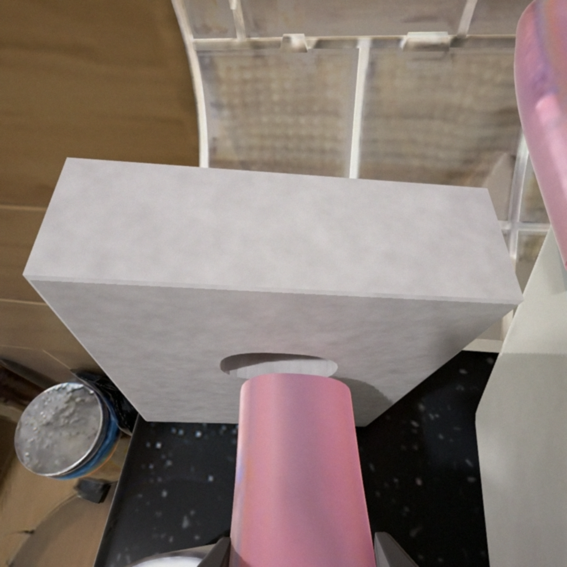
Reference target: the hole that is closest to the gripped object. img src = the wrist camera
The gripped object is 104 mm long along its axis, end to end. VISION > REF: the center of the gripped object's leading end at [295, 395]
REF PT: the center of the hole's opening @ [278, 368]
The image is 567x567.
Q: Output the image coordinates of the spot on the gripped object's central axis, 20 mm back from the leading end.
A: [297, 457]

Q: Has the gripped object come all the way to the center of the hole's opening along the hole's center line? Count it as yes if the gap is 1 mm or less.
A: no

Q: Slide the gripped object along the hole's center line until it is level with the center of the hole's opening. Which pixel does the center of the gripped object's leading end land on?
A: [294, 363]

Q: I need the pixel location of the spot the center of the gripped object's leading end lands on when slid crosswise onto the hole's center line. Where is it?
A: [278, 399]

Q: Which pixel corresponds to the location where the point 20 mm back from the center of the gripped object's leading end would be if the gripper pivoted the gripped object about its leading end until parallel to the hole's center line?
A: [296, 463]

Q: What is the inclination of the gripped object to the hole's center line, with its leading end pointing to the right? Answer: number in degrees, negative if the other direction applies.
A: -1

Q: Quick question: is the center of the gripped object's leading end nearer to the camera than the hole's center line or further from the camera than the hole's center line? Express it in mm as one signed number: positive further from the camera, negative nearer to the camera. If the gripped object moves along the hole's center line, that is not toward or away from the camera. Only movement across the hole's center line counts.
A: -4

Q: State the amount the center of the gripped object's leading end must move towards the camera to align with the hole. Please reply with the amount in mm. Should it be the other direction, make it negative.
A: -4

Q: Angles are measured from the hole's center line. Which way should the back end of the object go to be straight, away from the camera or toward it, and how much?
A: Away from the camera, 17 degrees.

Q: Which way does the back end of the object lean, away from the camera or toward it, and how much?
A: Toward the camera, 17 degrees.

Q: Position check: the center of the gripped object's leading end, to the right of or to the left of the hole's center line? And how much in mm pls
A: 5 mm right

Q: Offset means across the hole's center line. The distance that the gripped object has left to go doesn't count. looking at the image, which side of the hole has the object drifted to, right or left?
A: right
